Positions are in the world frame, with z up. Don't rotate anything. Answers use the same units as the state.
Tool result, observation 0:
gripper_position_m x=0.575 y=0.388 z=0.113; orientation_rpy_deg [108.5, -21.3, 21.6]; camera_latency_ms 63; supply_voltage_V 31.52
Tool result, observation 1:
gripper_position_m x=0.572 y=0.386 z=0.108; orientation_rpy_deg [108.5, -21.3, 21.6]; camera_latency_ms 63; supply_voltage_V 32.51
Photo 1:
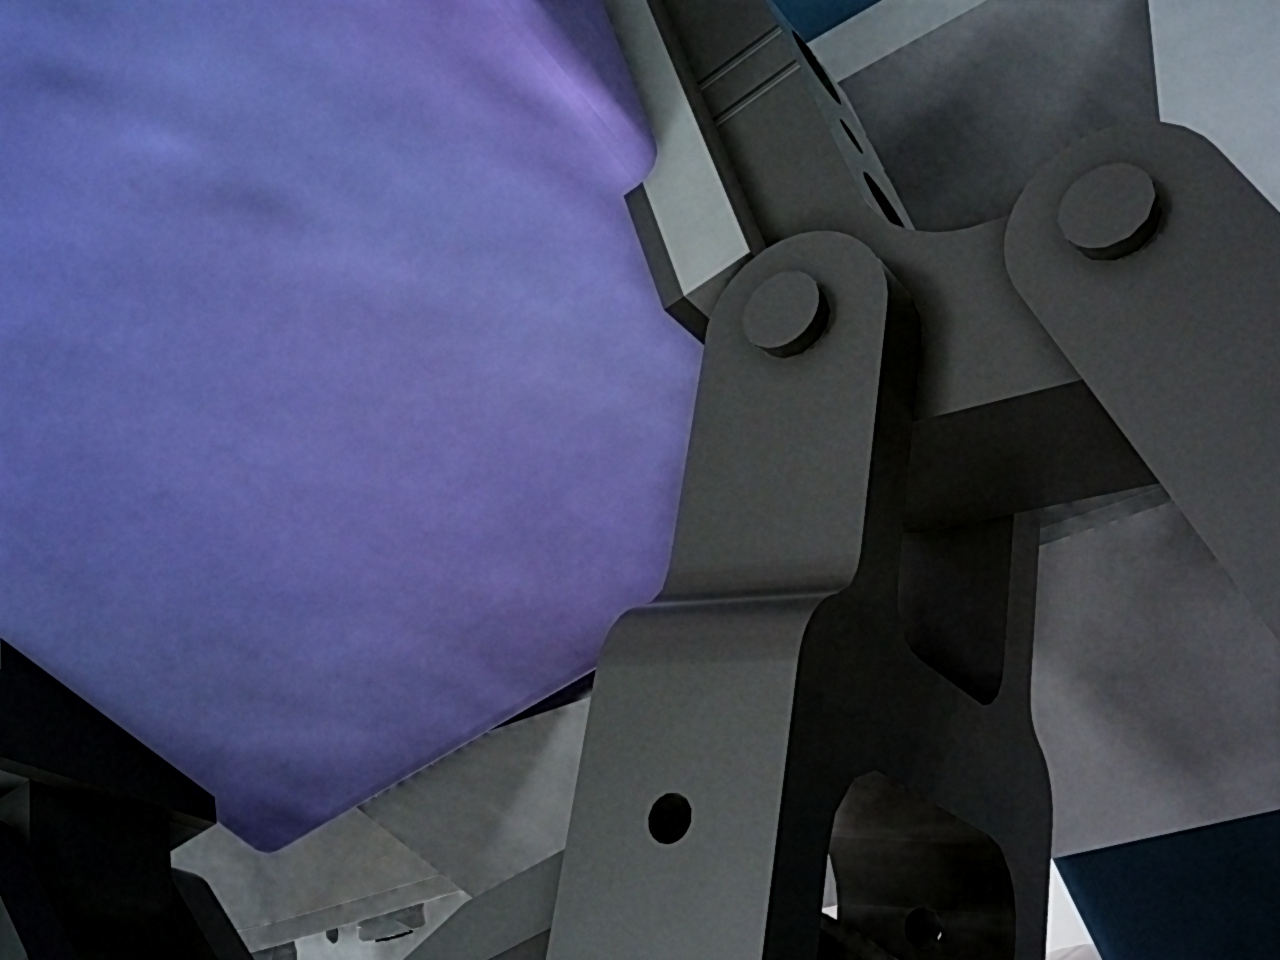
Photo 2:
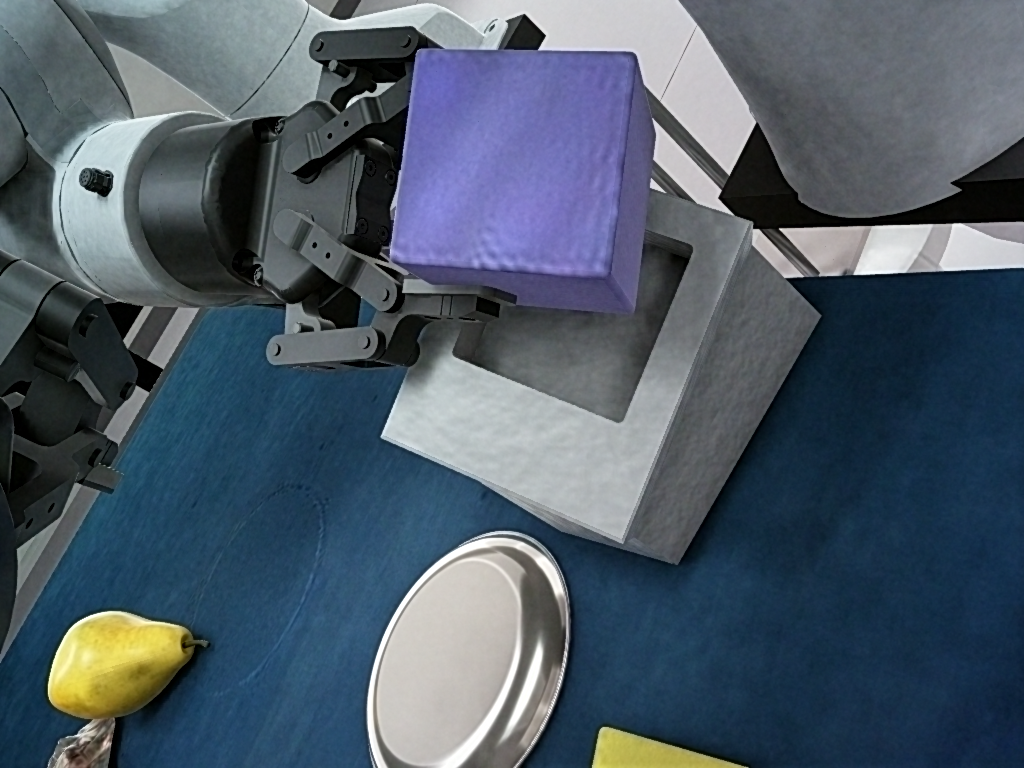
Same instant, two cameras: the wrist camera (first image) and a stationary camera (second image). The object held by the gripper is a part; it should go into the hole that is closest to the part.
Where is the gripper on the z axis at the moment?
0.108 m
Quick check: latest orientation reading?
[108.5, -21.3, 21.6]
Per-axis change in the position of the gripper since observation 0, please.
x=-0.003 y=-0.002 z=-0.005
